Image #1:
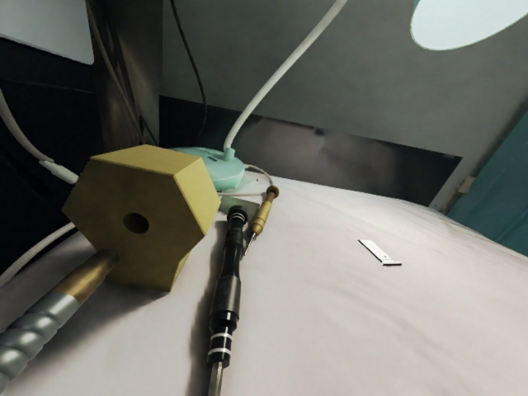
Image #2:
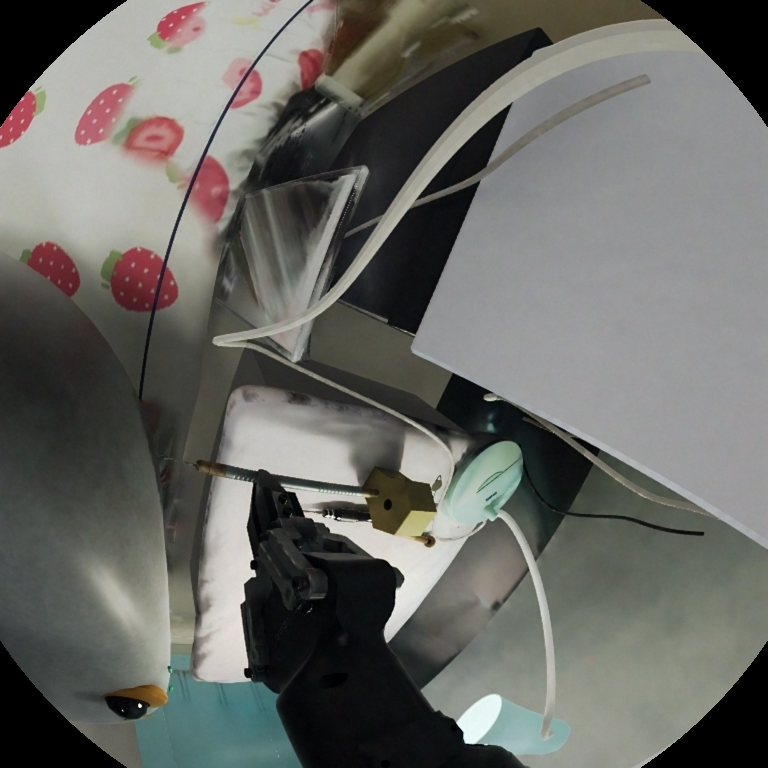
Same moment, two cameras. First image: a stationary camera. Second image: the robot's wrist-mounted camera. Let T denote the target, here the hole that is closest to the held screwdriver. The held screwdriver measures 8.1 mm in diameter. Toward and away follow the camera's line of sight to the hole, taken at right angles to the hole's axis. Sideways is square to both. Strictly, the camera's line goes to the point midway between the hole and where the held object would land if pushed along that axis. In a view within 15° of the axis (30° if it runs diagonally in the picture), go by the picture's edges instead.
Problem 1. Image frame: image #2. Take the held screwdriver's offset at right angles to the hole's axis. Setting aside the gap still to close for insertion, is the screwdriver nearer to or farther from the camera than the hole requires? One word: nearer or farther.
farther
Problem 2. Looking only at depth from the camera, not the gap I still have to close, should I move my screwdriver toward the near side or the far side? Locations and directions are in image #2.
Toward the near side.
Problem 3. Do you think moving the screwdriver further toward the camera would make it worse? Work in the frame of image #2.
No
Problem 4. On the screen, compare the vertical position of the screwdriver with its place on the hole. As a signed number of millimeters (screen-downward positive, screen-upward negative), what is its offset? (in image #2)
-8 mm
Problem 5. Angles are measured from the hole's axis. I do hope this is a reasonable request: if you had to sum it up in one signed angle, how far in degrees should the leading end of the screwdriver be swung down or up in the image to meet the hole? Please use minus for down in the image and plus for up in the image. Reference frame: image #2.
-3°
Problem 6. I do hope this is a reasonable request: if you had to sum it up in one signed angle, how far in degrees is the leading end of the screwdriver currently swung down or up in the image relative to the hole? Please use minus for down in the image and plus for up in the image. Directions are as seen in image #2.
+3°
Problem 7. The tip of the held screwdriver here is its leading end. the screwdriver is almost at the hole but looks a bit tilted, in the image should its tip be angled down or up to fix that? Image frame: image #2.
its tip should be angled down.
